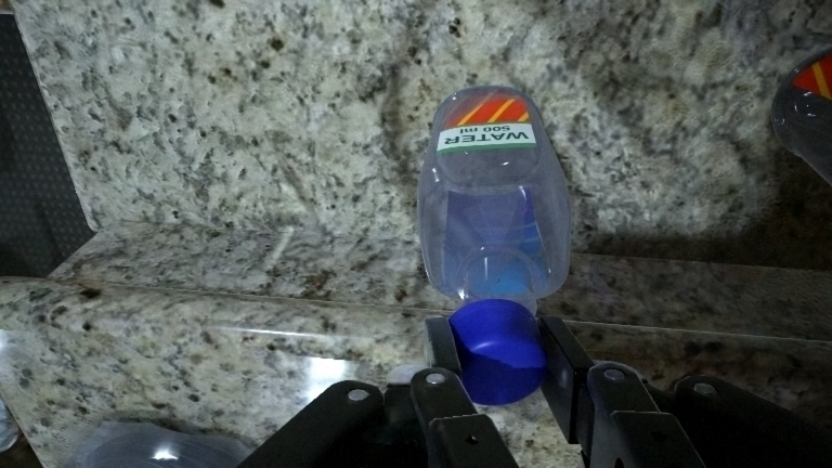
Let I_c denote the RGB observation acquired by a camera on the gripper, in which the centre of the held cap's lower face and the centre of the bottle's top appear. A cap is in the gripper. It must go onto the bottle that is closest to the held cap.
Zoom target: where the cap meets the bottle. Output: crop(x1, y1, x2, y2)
crop(410, 210, 600, 400)
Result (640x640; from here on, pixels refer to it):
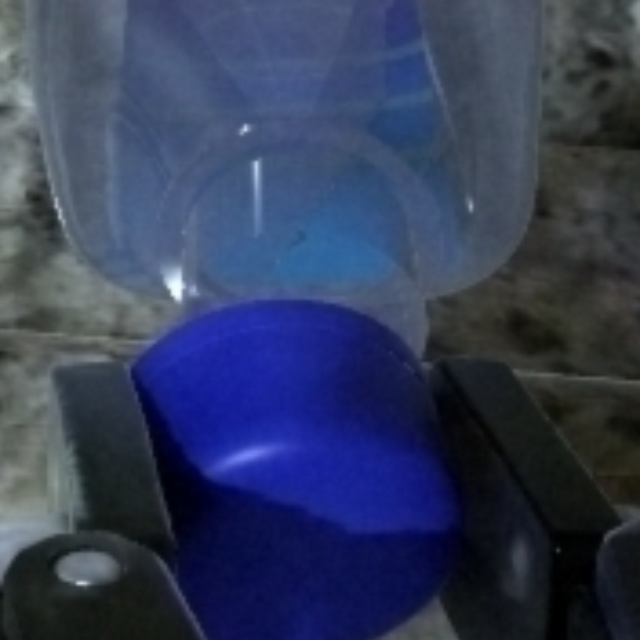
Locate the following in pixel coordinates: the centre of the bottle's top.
(303, 329)
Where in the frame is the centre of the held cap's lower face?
(269, 416)
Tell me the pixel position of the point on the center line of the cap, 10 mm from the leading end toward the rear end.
(285, 495)
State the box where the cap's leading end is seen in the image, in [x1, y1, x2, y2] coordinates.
[110, 294, 429, 527]
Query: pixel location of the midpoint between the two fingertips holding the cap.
(269, 455)
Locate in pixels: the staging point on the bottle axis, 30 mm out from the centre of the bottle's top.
(316, 545)
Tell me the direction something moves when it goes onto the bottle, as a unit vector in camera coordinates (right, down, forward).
[0.10, -0.52, 0.85]
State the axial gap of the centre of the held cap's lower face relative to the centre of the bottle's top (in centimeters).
1.5
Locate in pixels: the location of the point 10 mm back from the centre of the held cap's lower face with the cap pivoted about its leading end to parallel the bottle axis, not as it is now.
(271, 491)
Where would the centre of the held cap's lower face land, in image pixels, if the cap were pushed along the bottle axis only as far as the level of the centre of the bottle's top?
(265, 316)
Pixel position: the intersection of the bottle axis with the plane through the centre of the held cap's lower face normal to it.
(309, 431)
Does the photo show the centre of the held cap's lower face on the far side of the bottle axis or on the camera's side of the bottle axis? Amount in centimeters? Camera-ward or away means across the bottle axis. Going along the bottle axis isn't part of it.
0.2 cm to the camera's side
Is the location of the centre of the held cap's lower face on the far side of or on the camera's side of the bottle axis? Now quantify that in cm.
0.2 cm to the camera's side
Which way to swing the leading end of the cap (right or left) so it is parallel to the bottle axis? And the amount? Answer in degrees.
7° right
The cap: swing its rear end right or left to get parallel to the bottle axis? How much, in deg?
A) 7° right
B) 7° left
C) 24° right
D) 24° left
B
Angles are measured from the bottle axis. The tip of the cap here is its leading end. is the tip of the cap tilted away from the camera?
no
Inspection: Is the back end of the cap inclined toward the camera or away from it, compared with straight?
The back end is inclined 3° away from the camera.
